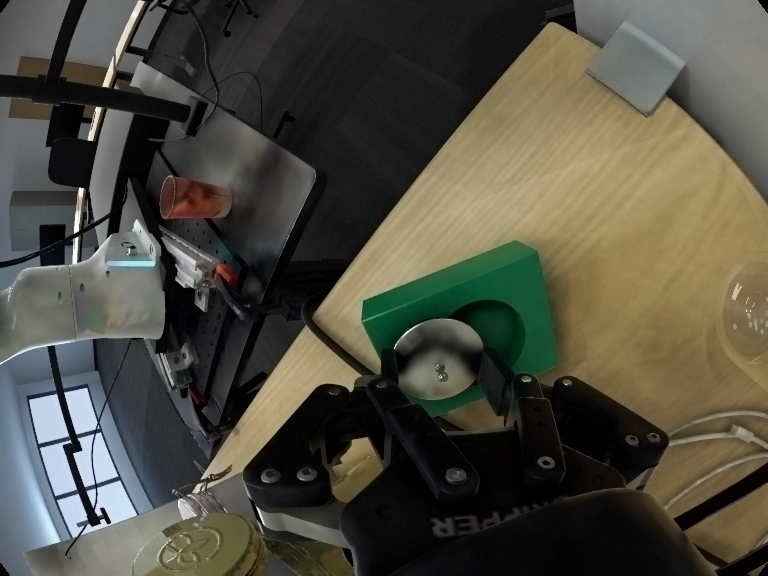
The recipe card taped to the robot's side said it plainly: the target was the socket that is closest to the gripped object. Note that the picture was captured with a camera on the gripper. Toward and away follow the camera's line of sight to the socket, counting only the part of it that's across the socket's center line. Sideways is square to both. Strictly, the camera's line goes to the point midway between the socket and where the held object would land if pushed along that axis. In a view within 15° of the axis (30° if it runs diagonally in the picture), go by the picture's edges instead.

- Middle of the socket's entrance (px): (481, 345)
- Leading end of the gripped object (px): (436, 354)
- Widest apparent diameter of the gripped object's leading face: 84 px
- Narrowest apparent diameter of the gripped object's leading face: 70 px
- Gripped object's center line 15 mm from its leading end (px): (440, 369)
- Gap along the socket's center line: 0.7 mm
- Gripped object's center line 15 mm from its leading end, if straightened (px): (440, 369)
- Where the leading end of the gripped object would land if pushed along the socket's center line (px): (435, 354)
